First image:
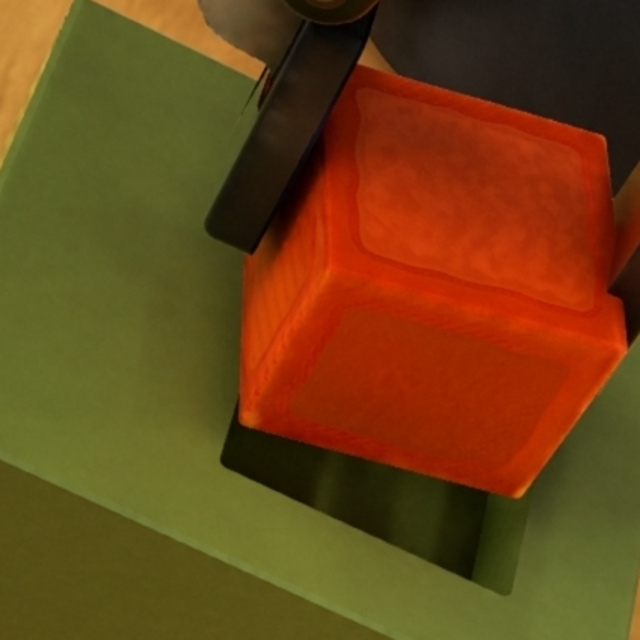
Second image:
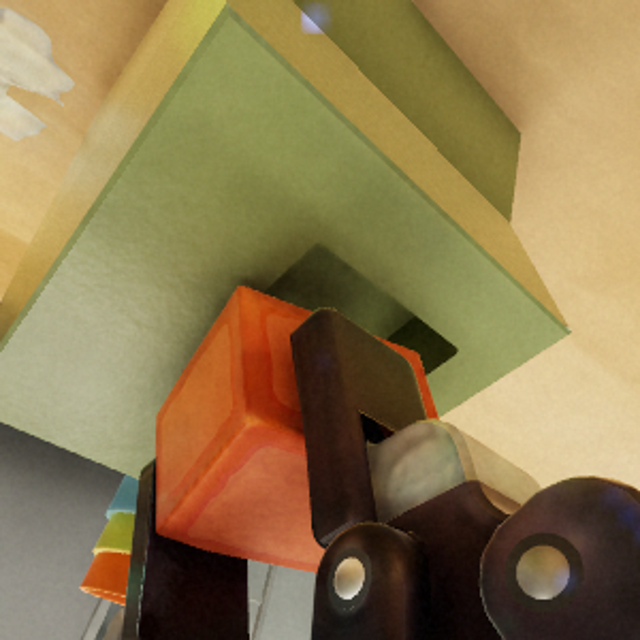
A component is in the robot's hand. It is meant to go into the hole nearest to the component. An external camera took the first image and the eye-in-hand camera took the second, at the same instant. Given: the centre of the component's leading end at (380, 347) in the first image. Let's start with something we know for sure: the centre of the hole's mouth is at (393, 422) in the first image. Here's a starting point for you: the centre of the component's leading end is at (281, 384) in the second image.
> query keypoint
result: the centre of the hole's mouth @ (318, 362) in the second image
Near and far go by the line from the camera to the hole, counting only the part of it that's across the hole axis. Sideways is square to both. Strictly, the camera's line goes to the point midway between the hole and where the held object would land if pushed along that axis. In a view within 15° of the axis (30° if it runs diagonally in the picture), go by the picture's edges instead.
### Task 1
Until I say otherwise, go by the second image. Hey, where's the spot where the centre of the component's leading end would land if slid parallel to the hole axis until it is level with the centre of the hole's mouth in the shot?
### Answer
(280, 365)

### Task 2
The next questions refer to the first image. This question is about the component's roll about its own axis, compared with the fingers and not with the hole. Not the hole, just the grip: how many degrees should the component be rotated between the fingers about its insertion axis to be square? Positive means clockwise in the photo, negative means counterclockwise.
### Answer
12°

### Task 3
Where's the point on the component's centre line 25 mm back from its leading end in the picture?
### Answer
(462, 215)

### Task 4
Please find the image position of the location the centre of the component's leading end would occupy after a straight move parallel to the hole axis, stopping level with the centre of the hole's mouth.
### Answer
(362, 375)

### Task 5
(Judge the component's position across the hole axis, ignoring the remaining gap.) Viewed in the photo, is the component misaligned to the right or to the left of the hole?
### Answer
Left

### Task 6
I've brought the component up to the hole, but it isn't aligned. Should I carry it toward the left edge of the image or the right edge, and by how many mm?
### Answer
The right edge, 6.4 mm

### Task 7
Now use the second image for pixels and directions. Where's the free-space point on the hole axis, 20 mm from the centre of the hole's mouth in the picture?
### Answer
(329, 440)

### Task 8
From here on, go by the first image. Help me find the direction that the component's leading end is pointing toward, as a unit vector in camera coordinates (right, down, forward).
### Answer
[-0.39, 0.59, 0.71]

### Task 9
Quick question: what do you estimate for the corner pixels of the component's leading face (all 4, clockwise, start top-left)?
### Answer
(244, 196), (512, 274), (520, 503), (235, 427)

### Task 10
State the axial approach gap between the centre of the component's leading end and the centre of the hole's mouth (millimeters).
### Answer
5.4 mm

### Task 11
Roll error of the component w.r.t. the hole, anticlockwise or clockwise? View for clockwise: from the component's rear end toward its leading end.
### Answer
Anticlockwise

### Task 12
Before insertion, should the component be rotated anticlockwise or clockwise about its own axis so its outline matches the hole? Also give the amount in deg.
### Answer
Clockwise, 12 degrees

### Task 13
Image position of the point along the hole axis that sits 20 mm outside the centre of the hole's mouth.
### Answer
(462, 316)

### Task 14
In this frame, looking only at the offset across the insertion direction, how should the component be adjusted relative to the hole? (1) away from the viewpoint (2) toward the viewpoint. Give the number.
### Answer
2

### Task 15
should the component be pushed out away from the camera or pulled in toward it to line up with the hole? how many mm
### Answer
pulled in toward the camera, 4.2 mm

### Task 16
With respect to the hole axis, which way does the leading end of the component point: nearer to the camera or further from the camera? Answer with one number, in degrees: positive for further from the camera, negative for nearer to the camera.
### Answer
3

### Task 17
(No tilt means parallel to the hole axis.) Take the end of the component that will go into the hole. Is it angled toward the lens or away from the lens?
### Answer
Away from the lens

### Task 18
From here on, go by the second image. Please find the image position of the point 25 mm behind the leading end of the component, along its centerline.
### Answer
(293, 495)

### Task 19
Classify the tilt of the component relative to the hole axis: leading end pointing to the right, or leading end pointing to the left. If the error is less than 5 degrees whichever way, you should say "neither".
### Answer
neither

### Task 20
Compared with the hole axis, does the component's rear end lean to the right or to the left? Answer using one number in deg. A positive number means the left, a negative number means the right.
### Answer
-1
